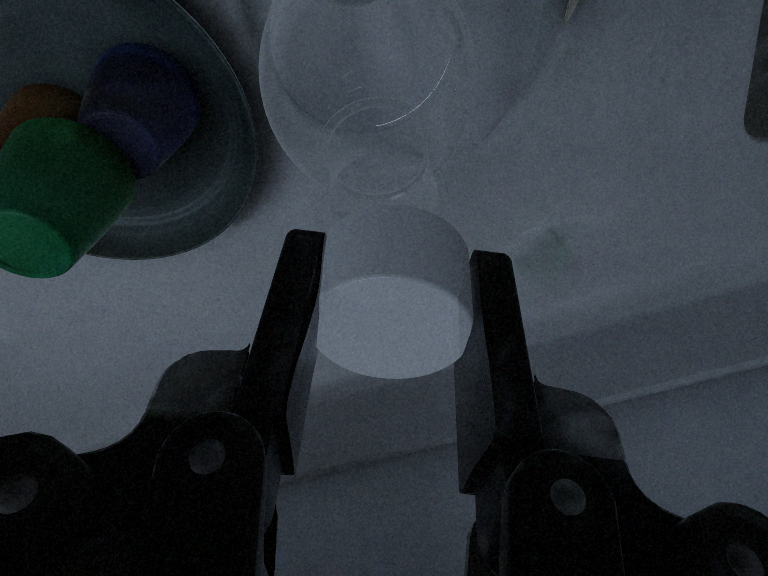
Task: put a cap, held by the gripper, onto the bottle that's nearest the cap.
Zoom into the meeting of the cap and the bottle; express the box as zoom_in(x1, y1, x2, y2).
zoom_in(130, 0, 560, 430)
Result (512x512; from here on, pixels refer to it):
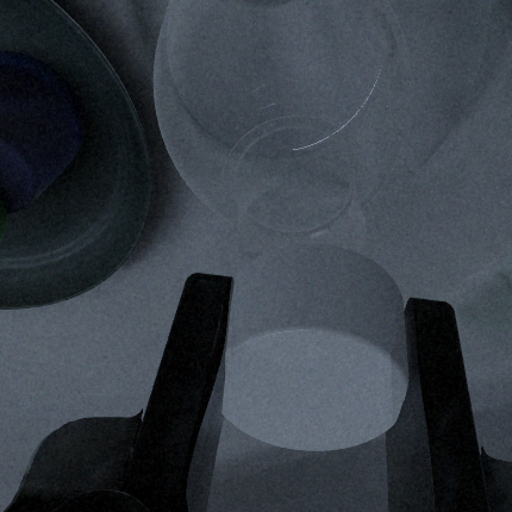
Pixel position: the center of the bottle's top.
(296, 192)
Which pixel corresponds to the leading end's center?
(314, 314)
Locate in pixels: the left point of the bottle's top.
(222, 202)
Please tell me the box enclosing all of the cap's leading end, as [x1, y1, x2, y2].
[226, 243, 403, 370]
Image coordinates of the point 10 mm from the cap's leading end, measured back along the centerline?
(311, 359)
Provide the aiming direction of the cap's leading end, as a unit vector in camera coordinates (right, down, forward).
[0.06, -0.74, 0.68]
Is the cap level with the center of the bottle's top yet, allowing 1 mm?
No
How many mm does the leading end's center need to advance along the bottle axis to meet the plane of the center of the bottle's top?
42 mm
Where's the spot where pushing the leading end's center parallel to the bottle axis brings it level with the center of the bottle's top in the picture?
(296, 184)
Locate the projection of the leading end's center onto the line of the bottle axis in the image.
(313, 323)
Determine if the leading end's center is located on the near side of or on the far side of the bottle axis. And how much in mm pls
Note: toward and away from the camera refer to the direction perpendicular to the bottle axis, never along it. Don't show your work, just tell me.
2 mm to the near side
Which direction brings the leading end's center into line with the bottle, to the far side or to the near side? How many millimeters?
2 mm to the far side
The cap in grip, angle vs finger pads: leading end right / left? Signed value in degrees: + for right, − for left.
0
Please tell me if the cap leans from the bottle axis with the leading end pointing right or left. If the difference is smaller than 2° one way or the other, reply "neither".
Right
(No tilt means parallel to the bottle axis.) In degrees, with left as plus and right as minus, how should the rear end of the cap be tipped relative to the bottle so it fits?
-8°
